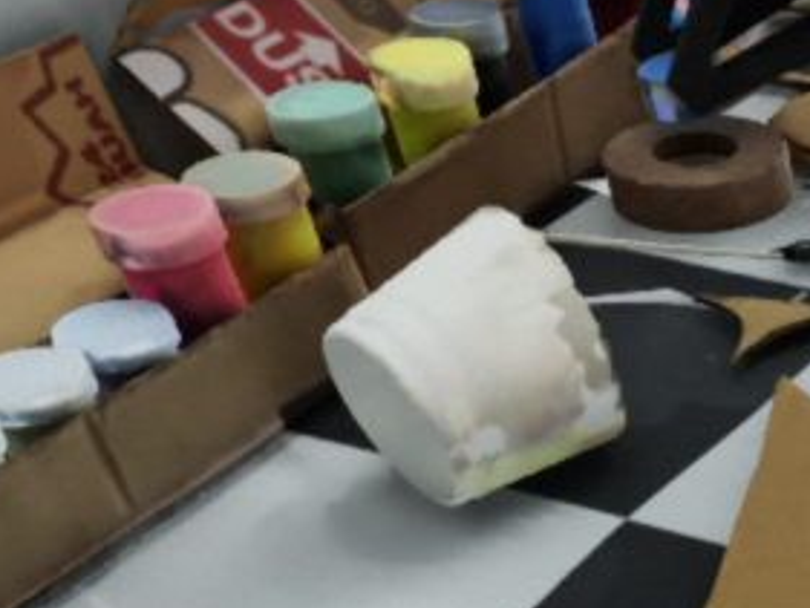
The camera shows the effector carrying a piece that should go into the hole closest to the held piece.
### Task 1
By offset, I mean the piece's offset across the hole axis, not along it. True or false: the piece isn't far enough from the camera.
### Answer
False

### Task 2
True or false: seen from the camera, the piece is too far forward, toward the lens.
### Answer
False

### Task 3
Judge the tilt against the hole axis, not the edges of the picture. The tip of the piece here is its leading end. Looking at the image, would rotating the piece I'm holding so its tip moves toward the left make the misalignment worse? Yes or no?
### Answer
No

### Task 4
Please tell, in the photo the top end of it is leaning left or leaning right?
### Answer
left
